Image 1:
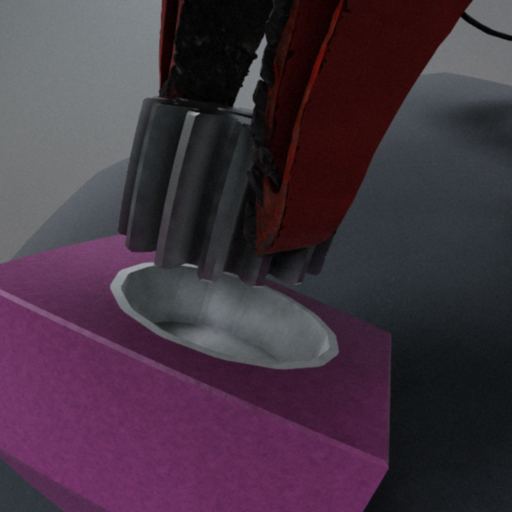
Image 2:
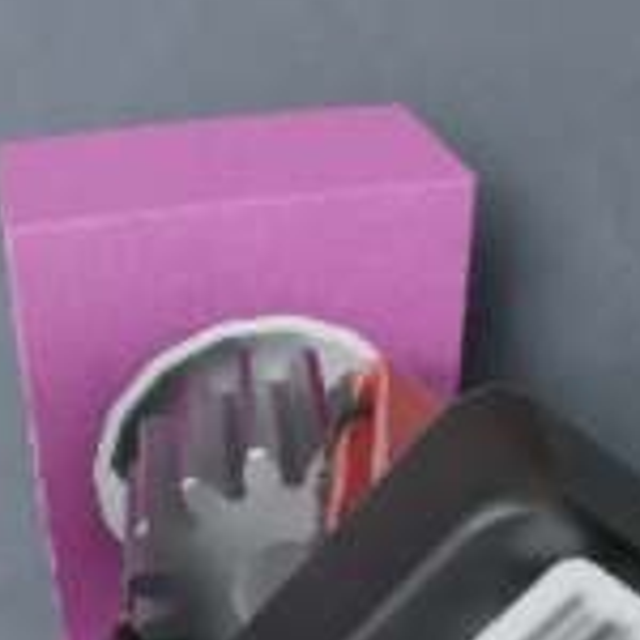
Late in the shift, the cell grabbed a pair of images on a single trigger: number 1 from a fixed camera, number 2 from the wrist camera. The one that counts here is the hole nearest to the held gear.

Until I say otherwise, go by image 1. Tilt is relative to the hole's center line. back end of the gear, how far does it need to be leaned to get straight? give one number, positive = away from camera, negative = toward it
+9°

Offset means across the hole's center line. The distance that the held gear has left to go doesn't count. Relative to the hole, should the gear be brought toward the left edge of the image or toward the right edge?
It should be brought toward the right edge.

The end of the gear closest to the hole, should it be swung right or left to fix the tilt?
It should be swung left.

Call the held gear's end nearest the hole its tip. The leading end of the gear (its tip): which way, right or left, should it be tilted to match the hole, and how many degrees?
Left, 5°

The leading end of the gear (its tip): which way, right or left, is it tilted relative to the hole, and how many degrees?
Right, 5°
